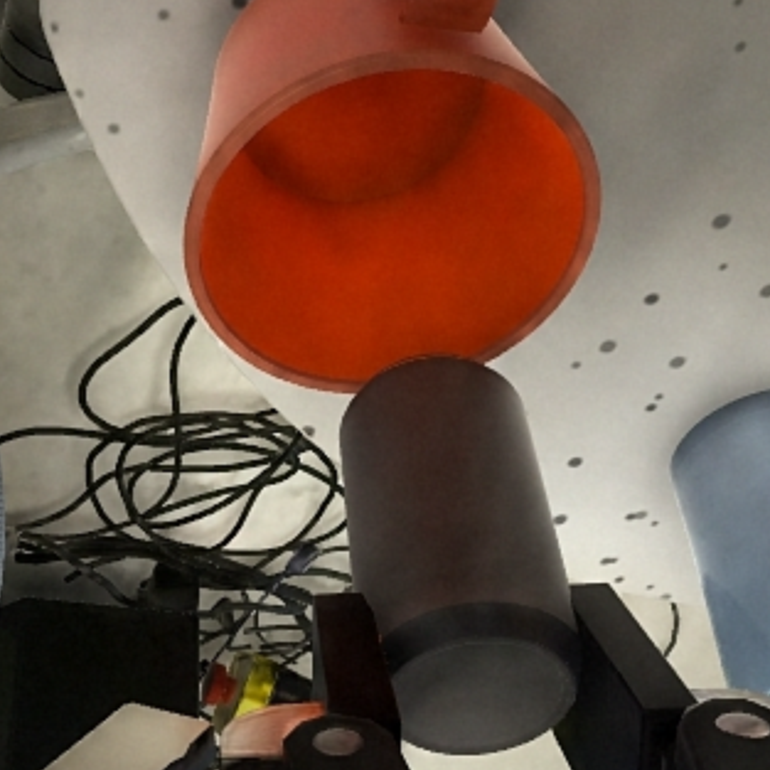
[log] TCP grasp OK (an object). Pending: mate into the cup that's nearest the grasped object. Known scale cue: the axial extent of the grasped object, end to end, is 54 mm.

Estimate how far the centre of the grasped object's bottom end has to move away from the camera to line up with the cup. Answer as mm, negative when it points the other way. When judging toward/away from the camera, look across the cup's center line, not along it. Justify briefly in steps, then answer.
Leading end at (429, 415), cup at (392, 246)
Gap along the axis ≈ 7.9 mm
Pushed straight in, it lands at (420, 379)
Its miss has a component of 135.6 px farther from the camera
Scale that way ≈ 5.04 px/mm
Offset = 135.6 / 5.04 = 26.9 mm
=> -26.9

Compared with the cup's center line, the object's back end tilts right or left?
left

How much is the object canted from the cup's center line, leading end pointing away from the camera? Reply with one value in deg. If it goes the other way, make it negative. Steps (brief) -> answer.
Leading end at (429, 415)
50 mm back along its center line: (473, 675)
If it were straight, that would be at (495, 697)
The difference has a component of 24.0 px closer to the camera
At about 4.15 px/mm, that's 24.0 / 4.15 = 5.8 mm
Its back end leans asin(5.8 / 50) = 7° that way, so its leading end points farther from the camera
=> 7
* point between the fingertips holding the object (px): (458, 644)
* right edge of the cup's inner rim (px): (586, 194)
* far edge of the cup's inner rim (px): (423, 379)
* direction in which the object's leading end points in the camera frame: [-0.01, -0.71, 0.71]
